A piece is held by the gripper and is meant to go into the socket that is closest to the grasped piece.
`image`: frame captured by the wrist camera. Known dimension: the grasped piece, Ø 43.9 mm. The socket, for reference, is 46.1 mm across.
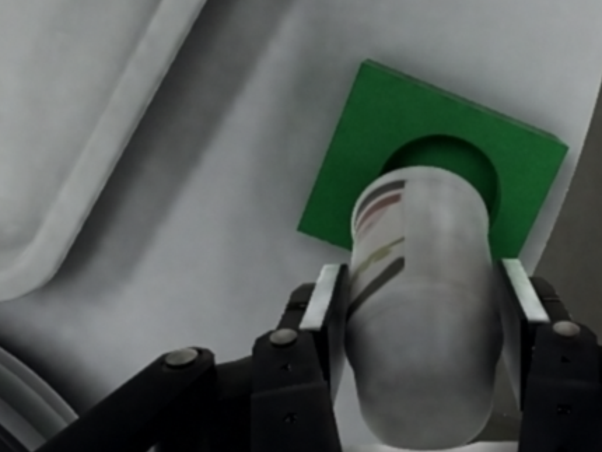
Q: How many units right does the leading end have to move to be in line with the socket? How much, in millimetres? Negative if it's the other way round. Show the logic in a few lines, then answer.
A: Leading end at (420,223), socket at (438,196)
Gap along the axis ≈ 24.1 mm
Pushed straight in, it lands at (419,200)
Its miss has a component of 18.7 px left
Scale that way ≈ 2.74 px/mm
Offset = 18.7 / 2.74 = 6.8 mm
=> 6.8
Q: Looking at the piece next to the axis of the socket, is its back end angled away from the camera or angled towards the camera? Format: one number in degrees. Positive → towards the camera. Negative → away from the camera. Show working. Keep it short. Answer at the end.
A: If it were straight, the piece would be seen about 20° from end-on
It's seen about 36° from end-on
Its back end leans 36 - 20 = 16° away from the camera, so its leading end points towards the camera
=> -16
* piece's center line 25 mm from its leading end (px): (421,275)
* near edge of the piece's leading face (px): (415,164)
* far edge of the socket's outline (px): (441,255)
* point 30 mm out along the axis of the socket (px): (441,224)
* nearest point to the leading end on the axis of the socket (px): (440,218)
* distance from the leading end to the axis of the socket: 6.9 mm
